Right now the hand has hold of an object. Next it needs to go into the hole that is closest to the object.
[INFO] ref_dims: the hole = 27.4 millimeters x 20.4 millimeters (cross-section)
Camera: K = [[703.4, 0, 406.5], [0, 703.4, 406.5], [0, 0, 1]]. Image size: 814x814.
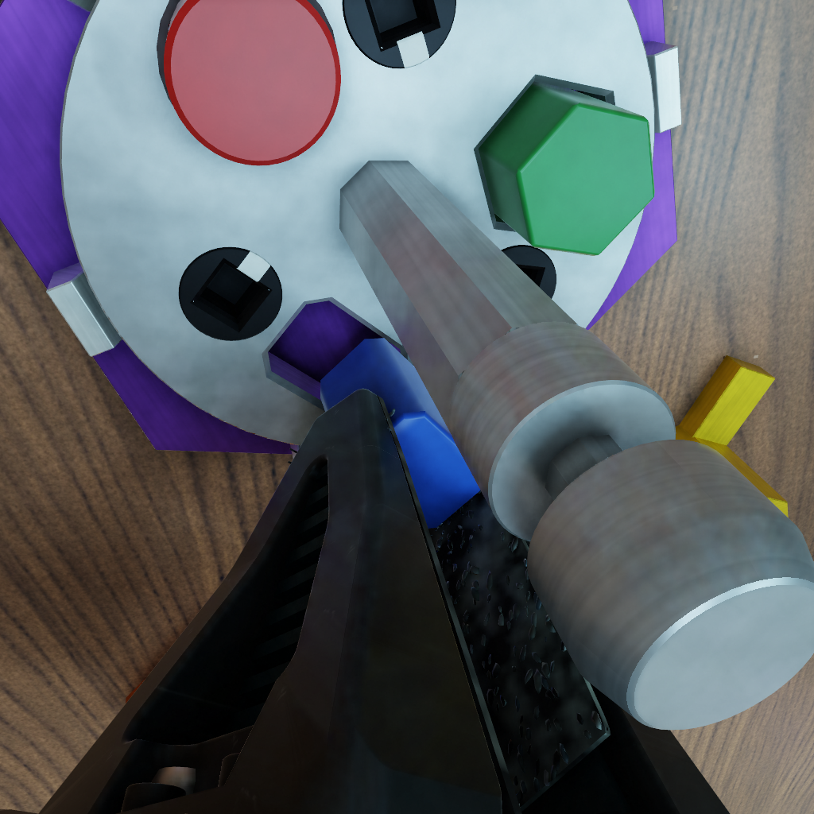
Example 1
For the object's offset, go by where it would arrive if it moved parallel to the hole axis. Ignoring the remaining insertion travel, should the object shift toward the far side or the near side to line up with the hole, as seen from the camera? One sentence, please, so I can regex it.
It should shift toward the near side.
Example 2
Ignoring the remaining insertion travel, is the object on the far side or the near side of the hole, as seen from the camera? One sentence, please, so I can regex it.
It is on the far side.
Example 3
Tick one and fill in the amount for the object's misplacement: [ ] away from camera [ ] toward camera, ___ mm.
Away from camera, 9 mm
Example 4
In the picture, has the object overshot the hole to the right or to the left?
It has overshot to the right.
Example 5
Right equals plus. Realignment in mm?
-6 mm
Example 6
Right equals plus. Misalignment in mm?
6 mm
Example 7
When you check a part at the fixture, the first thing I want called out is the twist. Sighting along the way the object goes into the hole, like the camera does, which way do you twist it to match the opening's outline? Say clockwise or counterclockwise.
counterclockwise
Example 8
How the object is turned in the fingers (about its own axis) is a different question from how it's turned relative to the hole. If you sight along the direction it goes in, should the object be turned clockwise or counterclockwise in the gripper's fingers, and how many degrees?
Counterclockwise, 8 degrees
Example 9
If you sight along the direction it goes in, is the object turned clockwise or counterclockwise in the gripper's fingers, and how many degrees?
Clockwise, 8 degrees
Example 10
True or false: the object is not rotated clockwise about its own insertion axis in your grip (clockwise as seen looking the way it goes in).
False
